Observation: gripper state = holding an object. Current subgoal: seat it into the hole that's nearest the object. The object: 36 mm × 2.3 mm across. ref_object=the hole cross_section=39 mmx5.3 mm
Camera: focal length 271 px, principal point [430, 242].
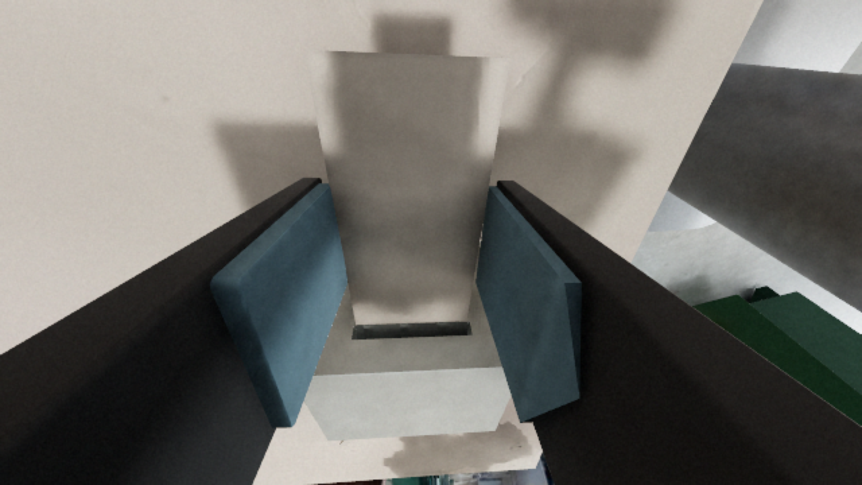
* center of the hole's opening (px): [412, 330]
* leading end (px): [412, 320]
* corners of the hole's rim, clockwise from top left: [354, 325], [469, 321], [472, 335], [351, 339]
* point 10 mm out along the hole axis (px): [412, 311]
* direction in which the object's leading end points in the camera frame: [-0.03, 0.82, 0.57]
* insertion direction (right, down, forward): [-0.02, 0.79, 0.61]
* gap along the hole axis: 3.0 mm
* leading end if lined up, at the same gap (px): [412, 324]
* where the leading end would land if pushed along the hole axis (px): [412, 325]
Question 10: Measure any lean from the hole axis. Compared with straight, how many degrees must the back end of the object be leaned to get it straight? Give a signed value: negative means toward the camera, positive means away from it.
-3°
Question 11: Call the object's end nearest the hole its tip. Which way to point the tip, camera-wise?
Away from the camera.
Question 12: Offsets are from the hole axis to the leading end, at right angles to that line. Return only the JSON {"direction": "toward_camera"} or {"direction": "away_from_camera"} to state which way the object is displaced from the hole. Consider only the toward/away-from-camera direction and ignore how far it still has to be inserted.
{"direction": "away_from_camera"}
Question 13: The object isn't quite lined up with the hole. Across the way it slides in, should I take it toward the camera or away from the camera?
toward
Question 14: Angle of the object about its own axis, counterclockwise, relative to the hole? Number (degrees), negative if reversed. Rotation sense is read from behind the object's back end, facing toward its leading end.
0
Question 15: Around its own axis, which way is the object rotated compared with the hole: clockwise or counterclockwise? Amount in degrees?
0°
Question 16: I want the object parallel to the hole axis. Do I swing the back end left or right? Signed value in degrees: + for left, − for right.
1
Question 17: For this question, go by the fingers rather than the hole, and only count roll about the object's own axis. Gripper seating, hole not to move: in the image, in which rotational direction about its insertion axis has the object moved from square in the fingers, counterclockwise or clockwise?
Counterclockwise
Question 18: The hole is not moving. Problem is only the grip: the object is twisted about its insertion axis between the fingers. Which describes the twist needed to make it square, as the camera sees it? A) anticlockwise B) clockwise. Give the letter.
B
